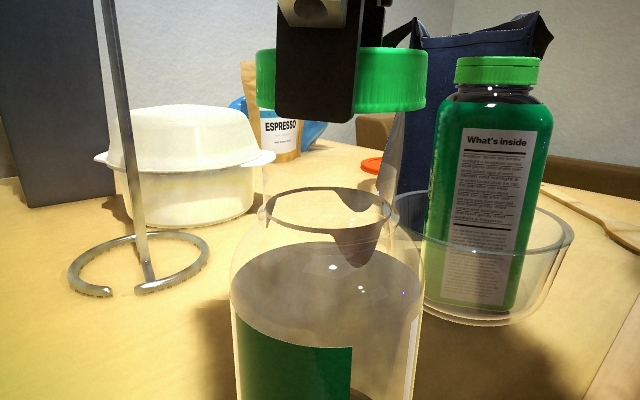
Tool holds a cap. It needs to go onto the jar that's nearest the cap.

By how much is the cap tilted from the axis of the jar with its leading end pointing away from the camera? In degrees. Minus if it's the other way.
1
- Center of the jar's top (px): (328, 209)
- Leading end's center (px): (339, 104)
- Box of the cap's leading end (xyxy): [255, 98, 424, 113]
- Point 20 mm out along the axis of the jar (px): (329, 159)
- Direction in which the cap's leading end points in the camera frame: [-0.01, 0.94, 0.34]
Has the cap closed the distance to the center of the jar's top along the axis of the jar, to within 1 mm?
No
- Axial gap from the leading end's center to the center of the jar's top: 40.4 mm
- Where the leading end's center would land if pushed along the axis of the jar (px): (336, 209)
